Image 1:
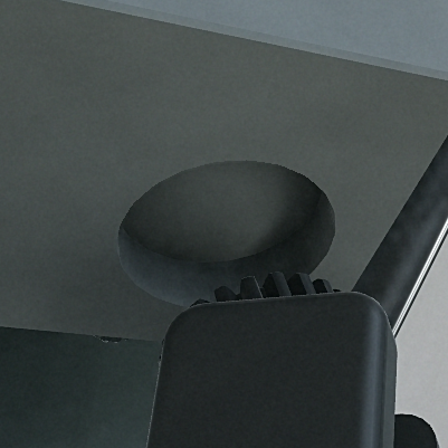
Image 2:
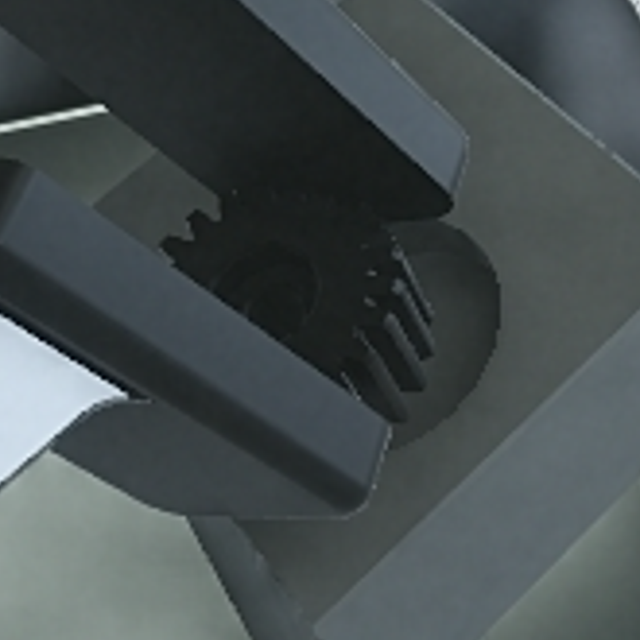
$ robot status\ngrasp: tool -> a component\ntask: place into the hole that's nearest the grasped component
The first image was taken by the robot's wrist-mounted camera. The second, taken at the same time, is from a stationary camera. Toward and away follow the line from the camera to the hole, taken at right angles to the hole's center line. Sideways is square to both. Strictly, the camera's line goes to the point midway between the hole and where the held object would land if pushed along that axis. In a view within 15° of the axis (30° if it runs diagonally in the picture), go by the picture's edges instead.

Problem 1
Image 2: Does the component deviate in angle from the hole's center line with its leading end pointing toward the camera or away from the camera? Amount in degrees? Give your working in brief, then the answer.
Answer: If it were straight, the component would be seen about 37° from end-on
It's seen about 31° from end-on
Its tail end leans 37 - 31 = 6° toward the camera, so its leading end points away from the camera
Final answer: 6° away
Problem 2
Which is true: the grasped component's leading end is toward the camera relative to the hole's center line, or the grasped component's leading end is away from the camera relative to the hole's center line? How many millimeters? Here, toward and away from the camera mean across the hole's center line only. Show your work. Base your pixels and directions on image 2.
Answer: Image 2: leading end at (307, 361), hole at (375, 331)
Image 1: leading end at (255, 339), hole at (227, 239)
Let g be the gap along the axis, d the offset away from image 2's camera, and s the offset to the right in image 2
s ≈ -5.9 mm
In image 2 it looks 1.8 mm out along the axis: 0.59 g + 0.8 d + 0.03 s = 1.8
In image 1 it looks 11.1 mm out along the axis: 0.75 g - 0.28 d - 0.6 s = 11.1
Solving: g = 8.6 mm, d = -3.9 mm
Final answer: 3.9 mm toward
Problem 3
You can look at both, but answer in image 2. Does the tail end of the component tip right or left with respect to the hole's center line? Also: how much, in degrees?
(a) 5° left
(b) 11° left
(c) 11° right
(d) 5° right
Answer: d
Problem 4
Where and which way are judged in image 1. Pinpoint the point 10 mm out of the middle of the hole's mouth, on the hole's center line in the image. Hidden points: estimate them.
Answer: (240, 311)
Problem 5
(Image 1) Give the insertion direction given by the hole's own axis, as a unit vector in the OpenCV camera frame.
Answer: [-0.18, -0.80, 0.57]
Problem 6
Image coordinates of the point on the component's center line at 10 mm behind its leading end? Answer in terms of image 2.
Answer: (269, 306)
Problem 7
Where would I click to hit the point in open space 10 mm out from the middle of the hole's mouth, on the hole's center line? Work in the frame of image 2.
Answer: (330, 277)
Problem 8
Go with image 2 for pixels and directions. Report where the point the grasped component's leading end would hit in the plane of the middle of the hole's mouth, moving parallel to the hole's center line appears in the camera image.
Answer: (348, 405)
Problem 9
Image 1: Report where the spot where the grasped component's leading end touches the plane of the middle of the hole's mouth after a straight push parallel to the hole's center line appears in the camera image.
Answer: (244, 278)
